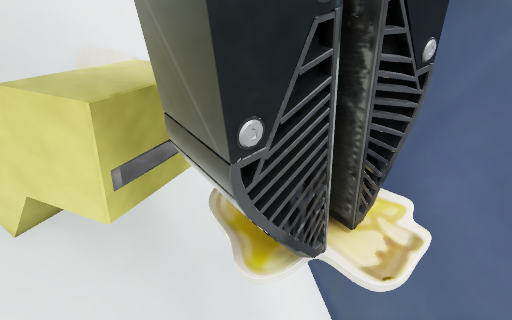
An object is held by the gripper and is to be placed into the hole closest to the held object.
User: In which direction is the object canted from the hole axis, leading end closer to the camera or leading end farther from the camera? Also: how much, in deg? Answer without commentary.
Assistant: 1 degree farther

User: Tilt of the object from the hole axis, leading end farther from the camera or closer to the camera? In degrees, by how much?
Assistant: 1 degree farther

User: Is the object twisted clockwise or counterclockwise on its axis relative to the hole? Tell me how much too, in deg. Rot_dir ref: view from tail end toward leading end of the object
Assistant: 12 degrees counterclockwise

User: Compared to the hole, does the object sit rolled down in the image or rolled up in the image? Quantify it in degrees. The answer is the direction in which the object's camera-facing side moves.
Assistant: 12 degrees down
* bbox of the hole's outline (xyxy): [119, 131, 186, 185]
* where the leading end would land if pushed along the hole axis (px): [165, 179]

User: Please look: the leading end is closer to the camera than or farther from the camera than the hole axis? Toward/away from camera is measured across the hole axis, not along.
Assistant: farther

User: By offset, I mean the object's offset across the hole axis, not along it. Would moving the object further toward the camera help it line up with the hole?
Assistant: Yes

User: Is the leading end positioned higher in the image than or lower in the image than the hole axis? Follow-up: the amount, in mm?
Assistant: 7.5 mm lower

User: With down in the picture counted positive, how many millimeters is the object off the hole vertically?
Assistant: 7.5 mm
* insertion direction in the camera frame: [-0.92, -0.20, 0.34]
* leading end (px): [213, 192]
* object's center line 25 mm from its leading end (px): [282, 207]
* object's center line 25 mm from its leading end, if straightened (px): [281, 210]
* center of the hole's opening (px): [157, 155]
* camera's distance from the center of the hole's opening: 11.9 cm
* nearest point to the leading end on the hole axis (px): [208, 167]
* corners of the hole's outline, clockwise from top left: [119, 167], [185, 131], [186, 146], [122, 185]
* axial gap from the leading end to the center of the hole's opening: 20.1 mm
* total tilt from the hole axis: 2 degrees
